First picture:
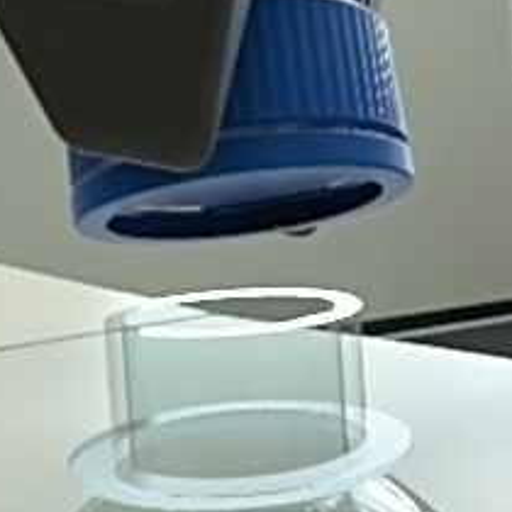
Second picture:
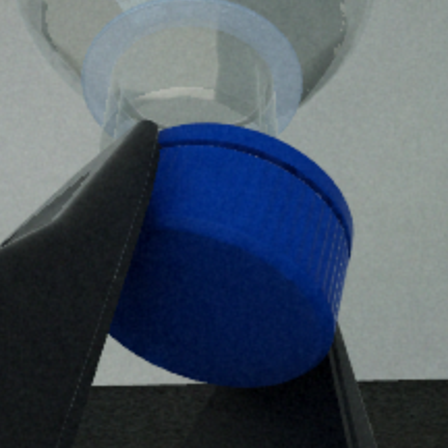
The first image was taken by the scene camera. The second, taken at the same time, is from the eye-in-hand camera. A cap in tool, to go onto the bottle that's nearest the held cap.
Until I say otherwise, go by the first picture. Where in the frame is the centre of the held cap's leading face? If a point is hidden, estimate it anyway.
(245, 210)

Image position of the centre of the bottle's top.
(232, 310)

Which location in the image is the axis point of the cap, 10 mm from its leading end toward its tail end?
(231, 102)

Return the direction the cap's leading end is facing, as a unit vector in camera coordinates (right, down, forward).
[0.14, 0.97, -0.19]

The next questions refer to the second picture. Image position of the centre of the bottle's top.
(189, 154)

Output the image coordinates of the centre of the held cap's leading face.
(232, 216)

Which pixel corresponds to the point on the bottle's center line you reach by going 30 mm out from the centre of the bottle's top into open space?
(180, 366)

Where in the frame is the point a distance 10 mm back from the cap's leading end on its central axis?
(210, 278)

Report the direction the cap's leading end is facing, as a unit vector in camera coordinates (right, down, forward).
[0.25, -0.64, 0.73]

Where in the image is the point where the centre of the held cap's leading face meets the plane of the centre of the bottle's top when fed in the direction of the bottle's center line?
(231, 159)

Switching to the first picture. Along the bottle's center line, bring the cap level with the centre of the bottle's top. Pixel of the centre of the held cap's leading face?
(252, 318)

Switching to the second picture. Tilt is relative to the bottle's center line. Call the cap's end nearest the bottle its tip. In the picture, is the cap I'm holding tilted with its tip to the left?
No

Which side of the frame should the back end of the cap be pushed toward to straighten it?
Right

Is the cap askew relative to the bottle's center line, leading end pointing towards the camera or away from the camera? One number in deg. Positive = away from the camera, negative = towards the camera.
4

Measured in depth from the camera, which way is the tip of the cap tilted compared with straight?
Away from the camera

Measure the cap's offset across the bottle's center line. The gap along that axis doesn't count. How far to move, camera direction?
0.9 mm toward the camera.

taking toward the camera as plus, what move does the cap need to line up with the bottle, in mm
+0.9 mm

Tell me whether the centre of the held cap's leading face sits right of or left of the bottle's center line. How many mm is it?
5.6 mm right

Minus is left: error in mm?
5.6 mm
